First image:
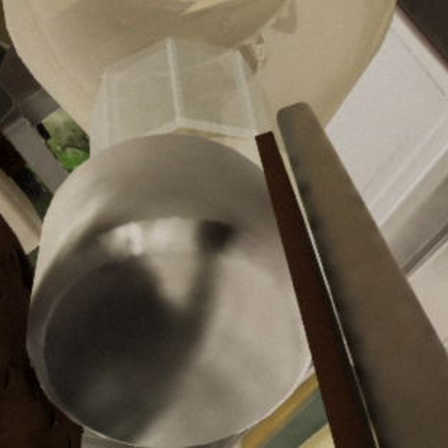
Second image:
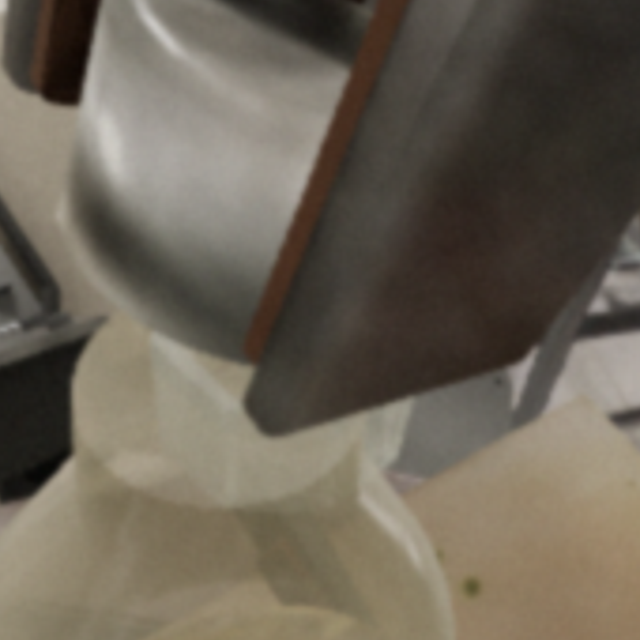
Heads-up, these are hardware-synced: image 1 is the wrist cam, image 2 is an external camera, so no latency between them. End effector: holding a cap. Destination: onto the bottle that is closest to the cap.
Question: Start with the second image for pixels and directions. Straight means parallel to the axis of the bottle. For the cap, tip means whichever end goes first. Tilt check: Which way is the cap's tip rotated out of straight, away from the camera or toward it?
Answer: The tip is rotated 5° toward the camera.
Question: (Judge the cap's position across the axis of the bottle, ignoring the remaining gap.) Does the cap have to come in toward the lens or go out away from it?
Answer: in
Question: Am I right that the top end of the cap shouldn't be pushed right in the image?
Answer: Yes
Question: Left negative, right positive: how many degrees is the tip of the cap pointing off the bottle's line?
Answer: -14°
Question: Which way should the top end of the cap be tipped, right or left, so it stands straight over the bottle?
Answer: It should be tipped left.
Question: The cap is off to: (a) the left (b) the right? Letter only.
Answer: a
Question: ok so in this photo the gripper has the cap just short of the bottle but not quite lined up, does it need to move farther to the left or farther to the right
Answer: farther to the right
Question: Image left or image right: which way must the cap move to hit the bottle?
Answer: Image right
